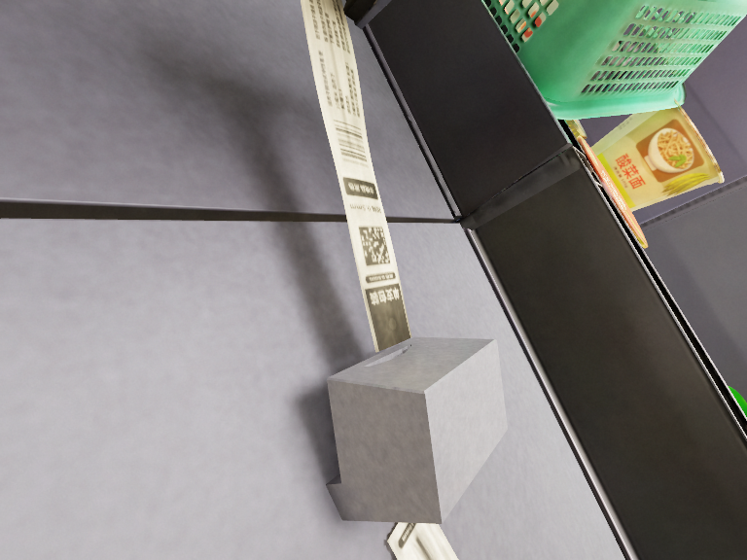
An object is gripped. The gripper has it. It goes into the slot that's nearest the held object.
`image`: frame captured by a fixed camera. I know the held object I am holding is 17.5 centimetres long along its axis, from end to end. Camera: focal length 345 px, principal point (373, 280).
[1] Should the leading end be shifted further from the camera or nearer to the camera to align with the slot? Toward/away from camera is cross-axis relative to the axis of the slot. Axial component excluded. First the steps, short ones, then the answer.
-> Leading end at (396, 344), slot at (394, 354)
Gap along the axis ≈ 3.3 mm
Pushed straight in, it lands at (397, 352)
Its miss has a component of 2.5 px further from the camera
Scale that way ≈ 0.64 px/mm
Offset = 2.5 / 0.64 = 3.9 mm
Final answer: nearer

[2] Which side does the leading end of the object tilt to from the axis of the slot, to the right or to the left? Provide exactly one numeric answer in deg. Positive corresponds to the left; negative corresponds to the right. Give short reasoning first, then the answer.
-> Leading end at (396, 344)
50 mm back along its center line: (371, 227)
If it were straight, that would be at (380, 224)
The difference has a component of 8.9 px to the left
At about 2.41 px/mm, that's 8.9 / 2.41 = 3.7 mm
Its tail end leans asin(3.7 / 50) = 4° that way, so its leading end points to the right
Final answer: -4
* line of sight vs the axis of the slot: 75 deg
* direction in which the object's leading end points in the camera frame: [0.20, 0.98, -0.04]
